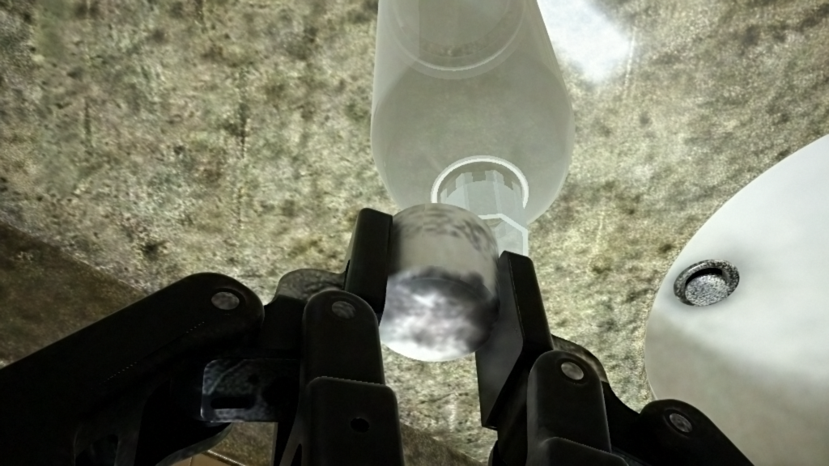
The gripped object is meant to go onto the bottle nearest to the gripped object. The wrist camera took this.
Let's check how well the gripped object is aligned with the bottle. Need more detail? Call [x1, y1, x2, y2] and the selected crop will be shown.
[280, 40, 620, 380]
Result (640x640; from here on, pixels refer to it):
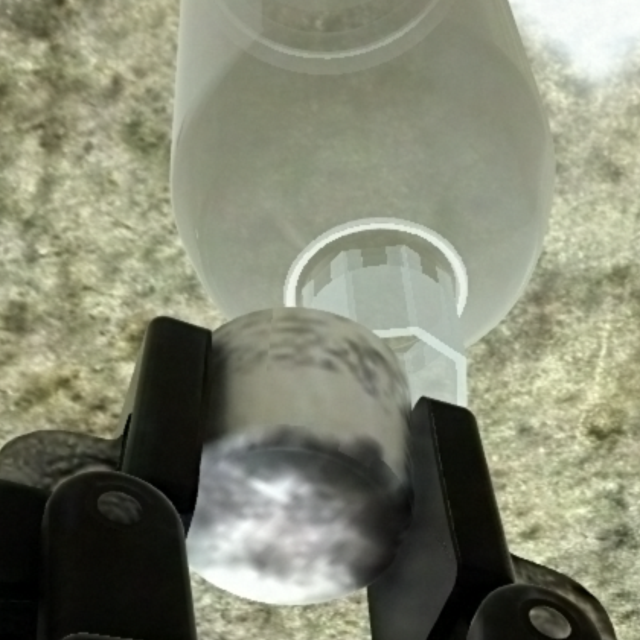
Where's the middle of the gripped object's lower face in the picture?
(295, 401)
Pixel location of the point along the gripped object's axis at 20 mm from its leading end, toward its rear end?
(286, 514)
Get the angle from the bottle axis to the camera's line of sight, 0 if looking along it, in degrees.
42°
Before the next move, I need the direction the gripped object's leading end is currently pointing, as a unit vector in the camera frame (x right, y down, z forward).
[0.07, -0.61, 0.79]
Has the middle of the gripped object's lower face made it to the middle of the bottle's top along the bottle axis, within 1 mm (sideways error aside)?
no
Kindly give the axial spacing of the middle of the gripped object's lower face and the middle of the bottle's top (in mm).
16.4 mm
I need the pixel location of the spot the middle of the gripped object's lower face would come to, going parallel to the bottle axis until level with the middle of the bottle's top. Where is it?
(290, 318)
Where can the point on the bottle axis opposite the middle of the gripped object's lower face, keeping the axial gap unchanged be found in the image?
(398, 473)
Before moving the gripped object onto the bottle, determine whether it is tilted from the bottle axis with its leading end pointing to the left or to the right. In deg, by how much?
right, 4°
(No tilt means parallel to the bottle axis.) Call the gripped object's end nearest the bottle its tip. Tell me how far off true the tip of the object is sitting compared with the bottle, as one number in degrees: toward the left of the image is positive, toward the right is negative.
-4°
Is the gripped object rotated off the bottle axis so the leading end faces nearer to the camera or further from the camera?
further
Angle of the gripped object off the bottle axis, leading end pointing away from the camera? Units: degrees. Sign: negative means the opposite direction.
2
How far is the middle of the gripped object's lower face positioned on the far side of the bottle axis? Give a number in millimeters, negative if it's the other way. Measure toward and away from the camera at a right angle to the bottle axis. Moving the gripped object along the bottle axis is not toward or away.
-14.1
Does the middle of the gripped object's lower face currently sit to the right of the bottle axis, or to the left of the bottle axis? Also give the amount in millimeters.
left, 12.2 mm
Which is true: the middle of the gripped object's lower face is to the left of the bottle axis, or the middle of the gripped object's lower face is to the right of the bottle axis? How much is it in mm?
left, 12.2 mm
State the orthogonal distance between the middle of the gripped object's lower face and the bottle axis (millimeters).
18.7 mm
